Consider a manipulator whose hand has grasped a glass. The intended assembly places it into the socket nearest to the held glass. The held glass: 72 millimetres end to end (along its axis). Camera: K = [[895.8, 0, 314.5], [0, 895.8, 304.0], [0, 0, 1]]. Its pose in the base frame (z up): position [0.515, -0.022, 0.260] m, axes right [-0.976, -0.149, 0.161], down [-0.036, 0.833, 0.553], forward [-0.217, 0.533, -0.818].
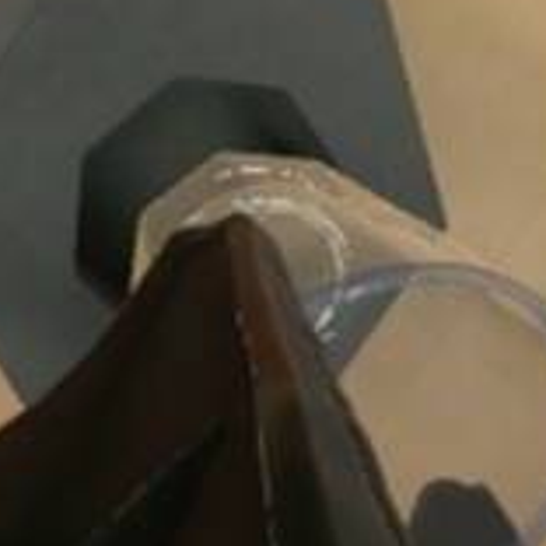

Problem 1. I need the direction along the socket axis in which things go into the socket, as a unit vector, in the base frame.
[0.26, 0.20, -0.94]

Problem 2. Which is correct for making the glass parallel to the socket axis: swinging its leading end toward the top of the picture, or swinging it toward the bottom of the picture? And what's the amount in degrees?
4 degrees down

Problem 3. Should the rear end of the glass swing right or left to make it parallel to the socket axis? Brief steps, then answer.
Leading end at (247, 262)
50 mm back along its center line: (334, 396)
If it were straight, that would be at (369, 367)
The difference has a component of 34.6 px left
At about 5.9 px/mm, that's 34.6 / 5.9 = 5.9 mm
Its rear end leans asin(5.9 / 50) = 7° that way, so its leading end points right
So: right

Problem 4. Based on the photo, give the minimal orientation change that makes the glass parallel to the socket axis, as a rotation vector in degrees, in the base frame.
[5, -6, 0]

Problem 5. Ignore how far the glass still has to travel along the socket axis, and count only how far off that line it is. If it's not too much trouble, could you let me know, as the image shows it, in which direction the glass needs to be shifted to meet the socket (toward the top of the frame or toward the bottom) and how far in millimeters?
Toward the top of the frame, 7.5 mm

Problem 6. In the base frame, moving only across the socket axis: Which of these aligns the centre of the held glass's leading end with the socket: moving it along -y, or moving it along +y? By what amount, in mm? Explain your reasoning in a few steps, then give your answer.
Move right ≈ -4.0 mm, along [-0.96, -0.07, -0.28]
Move toward the bottom of the picture ≈ -7.5 mm, along [-0.12, 0.98, 0.18]
y: -4.0 × -0.07 + -7.5 × 0.98 = -7.1 mm
So: 7.1 mm -y

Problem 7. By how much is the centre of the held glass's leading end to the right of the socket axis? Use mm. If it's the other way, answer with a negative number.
4.0

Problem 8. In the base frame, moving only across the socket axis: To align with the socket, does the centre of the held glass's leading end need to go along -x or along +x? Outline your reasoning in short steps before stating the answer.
Move right ≈ -4.0 mm, along [-0.96, -0.07, -0.28]
Move toward the bottom of the picture ≈ -7.5 mm, along [-0.12, 0.98, 0.18]
x: -4.0 × -0.96 + -7.5 × -0.12 = 4.7 mm
So: +x
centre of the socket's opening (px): (214, 219)
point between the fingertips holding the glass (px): (412, 377)
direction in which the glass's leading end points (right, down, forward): [-0.33, -0.45, 0.83]
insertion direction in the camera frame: [-0.44, -0.36, 0.82]
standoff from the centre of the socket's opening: 7.2 mm
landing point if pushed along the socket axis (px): (234, 251)
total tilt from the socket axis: 8 degrees
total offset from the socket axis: 8.5 mm
